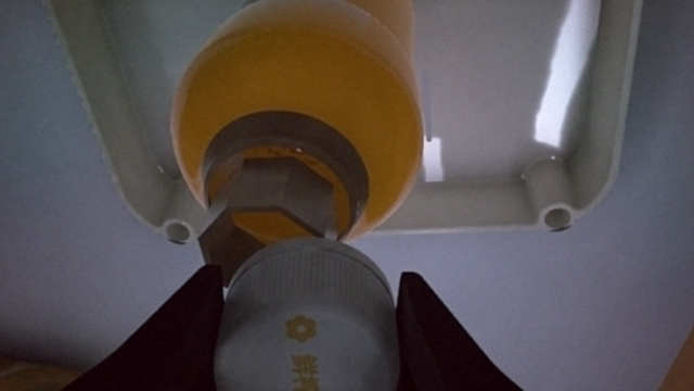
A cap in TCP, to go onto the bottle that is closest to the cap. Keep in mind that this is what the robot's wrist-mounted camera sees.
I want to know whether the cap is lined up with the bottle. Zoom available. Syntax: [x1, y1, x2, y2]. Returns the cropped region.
[160, 21, 530, 391]
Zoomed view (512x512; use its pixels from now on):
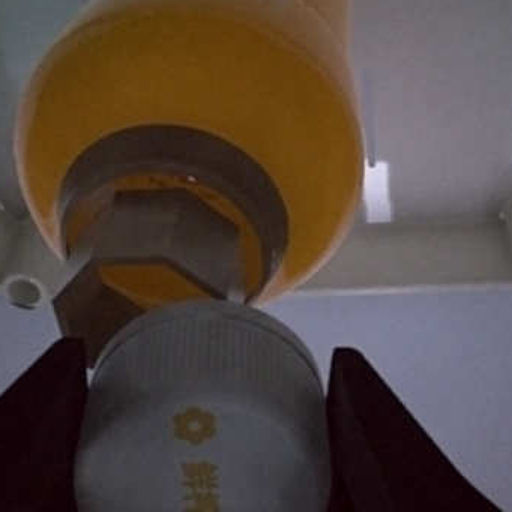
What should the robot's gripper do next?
Tilt the cap's rear end 3° to the left and 13° further from the camera, pivoting on its leading end. Shift the cap 10 mm to the left and 4 mm nearer to the camera. Then slide it straight on.
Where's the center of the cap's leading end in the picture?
(207, 400)
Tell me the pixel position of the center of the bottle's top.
(144, 327)
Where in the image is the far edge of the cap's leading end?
(186, 491)
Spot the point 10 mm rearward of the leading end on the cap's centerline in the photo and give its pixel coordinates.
(204, 446)
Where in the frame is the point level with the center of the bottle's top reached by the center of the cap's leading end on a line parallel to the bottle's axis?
(213, 365)
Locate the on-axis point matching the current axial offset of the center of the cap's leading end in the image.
(135, 361)
